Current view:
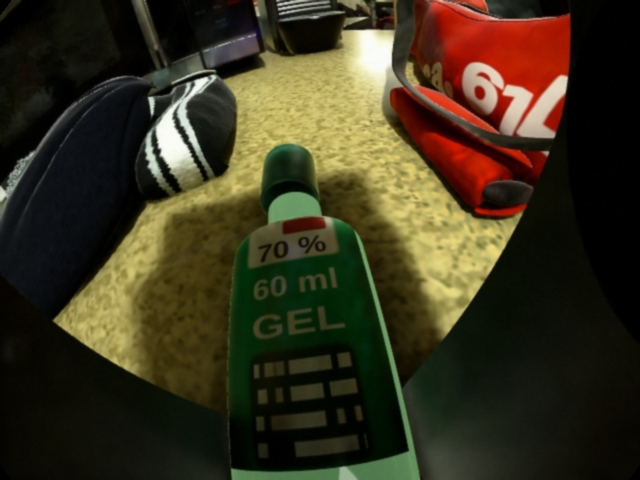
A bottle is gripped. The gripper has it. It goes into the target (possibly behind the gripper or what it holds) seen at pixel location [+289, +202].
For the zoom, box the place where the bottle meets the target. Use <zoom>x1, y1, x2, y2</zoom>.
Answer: <zoom>110, 150, 410, 450</zoom>
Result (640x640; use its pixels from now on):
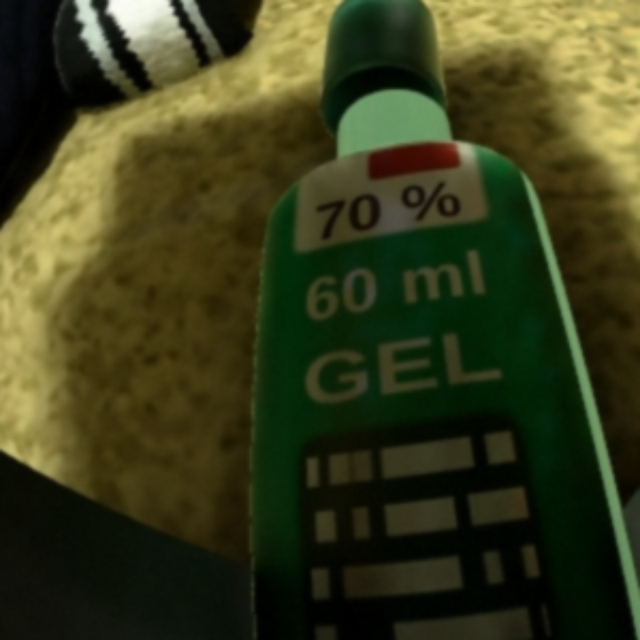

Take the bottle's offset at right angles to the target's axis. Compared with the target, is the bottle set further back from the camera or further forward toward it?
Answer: Further back

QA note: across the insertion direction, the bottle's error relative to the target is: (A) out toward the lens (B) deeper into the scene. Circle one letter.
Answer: B

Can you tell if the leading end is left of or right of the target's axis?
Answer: Right

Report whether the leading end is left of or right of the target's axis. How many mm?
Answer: Right, 2 mm

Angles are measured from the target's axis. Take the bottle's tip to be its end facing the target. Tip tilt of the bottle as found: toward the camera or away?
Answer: As found, the tip is tilted 3° away from the camera.

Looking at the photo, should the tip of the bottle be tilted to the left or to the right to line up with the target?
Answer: To the right.

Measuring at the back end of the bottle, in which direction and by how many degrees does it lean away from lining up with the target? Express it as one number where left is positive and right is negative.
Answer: -2°
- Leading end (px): x=393, y=134
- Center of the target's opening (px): x=383, y=111
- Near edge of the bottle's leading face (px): x=392, y=89
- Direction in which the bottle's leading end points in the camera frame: [-0.12, -0.73, 0.67]
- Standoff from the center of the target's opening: 5 mm
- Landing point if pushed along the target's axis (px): x=393, y=115
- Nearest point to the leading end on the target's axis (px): x=383, y=130
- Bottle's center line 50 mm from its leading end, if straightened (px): x=410, y=430
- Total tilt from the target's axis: 3°
